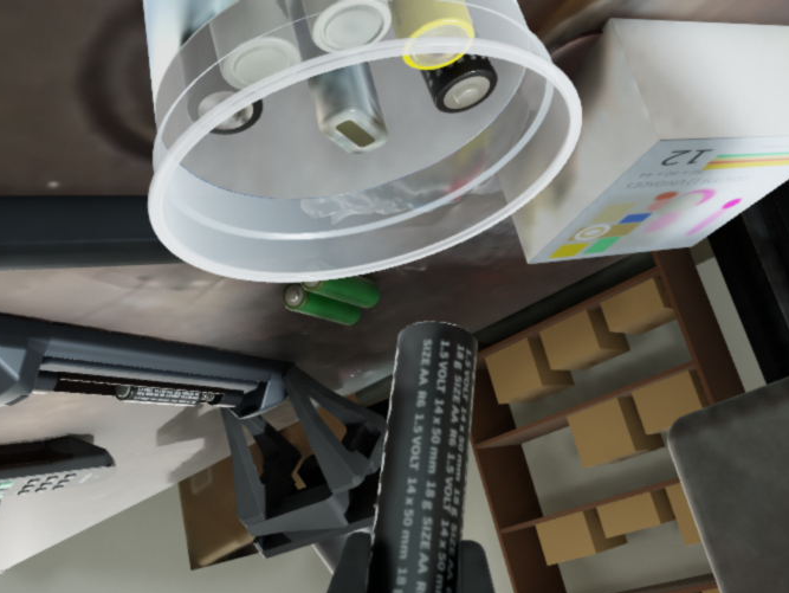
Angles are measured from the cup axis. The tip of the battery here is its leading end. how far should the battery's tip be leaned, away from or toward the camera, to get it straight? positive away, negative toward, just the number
-12°
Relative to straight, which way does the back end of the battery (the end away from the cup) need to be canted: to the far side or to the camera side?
Far side
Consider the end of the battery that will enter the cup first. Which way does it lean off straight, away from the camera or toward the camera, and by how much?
Away from the camera, 12°
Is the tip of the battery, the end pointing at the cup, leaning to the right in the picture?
Yes
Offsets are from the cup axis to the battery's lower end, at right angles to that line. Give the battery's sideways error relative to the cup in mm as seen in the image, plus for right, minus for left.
+4 mm
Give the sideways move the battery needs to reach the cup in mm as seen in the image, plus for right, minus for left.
-4 mm
